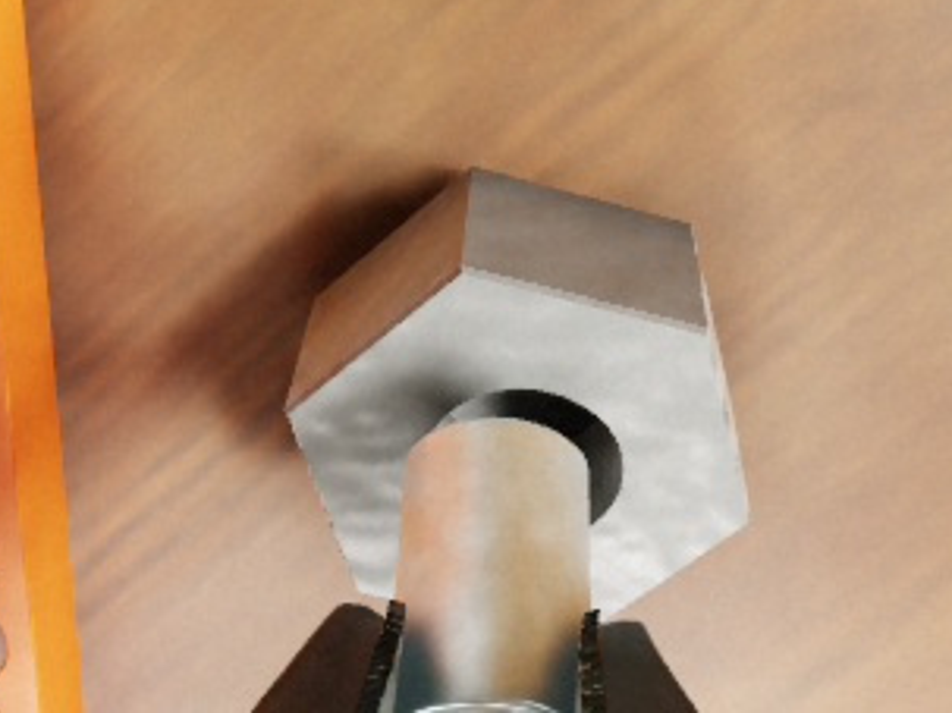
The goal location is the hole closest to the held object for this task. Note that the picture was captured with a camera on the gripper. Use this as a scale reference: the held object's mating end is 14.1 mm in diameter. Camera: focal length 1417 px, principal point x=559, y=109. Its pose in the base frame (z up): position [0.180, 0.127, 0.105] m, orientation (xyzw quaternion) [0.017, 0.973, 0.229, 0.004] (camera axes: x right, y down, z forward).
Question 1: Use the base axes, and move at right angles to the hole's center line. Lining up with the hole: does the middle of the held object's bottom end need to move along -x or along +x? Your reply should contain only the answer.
-x
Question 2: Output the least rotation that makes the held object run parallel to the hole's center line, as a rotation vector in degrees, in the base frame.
[18, -1, 0]
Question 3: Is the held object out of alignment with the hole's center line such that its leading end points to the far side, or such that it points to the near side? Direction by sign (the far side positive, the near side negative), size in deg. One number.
-18
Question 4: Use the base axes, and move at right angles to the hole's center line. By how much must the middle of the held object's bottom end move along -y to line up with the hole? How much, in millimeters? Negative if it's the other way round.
-4.7
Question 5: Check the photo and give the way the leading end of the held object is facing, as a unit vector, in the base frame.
[-0.02, -0.31, -0.95]
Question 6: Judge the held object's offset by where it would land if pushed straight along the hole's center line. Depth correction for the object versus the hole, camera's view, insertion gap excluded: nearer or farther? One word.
farther
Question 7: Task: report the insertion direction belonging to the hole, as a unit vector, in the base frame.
[0.00, 0.00, -1.00]
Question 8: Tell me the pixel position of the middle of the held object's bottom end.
x=497, y=464
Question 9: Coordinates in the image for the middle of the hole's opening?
x=522, y=470
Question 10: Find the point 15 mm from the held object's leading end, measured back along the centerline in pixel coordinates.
x=487, y=658
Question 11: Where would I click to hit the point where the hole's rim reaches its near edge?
x=527, y=388
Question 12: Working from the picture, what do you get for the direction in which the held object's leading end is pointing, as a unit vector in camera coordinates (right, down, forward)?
[0.01, -0.70, 0.71]
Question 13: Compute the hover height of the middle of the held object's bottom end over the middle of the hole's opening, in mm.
4.8 mm
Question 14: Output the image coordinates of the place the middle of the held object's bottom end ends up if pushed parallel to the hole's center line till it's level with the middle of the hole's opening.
x=499, y=423
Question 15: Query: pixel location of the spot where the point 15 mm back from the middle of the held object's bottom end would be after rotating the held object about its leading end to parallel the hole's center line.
x=488, y=616
